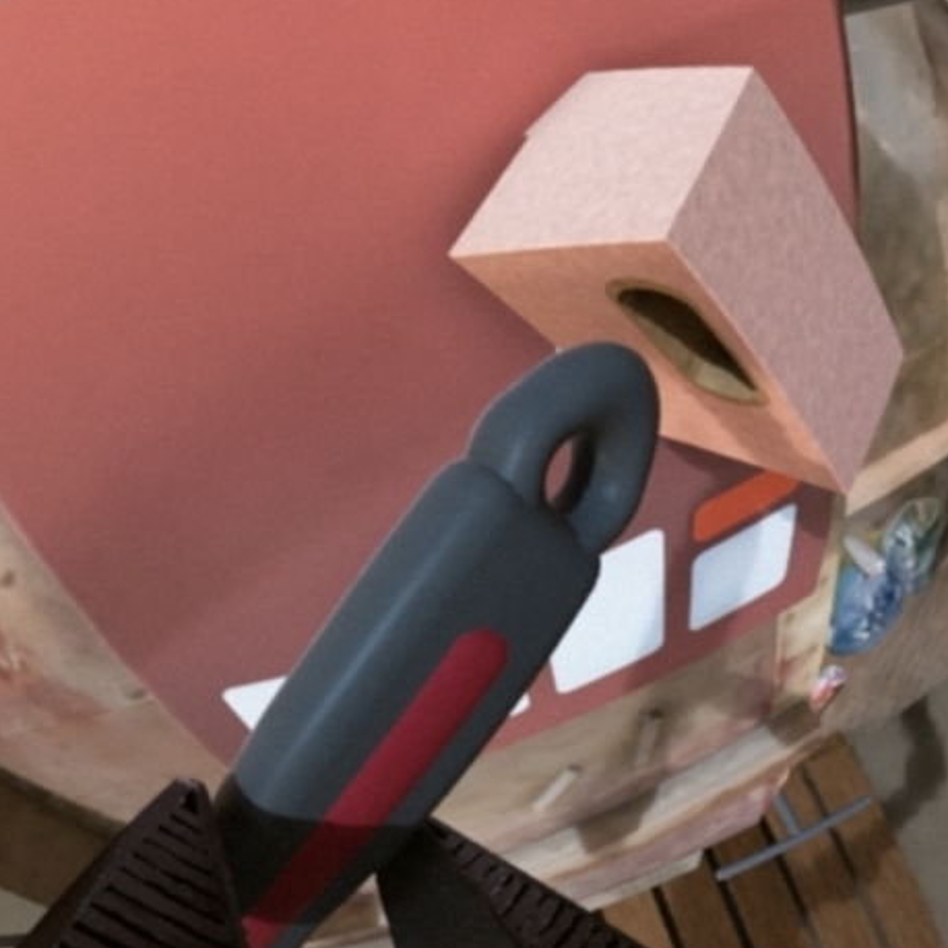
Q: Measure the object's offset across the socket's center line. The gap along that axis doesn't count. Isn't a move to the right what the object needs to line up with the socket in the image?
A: Yes

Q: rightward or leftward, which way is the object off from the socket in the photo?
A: leftward

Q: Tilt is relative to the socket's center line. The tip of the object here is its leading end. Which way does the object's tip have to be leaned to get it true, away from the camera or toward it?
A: Toward
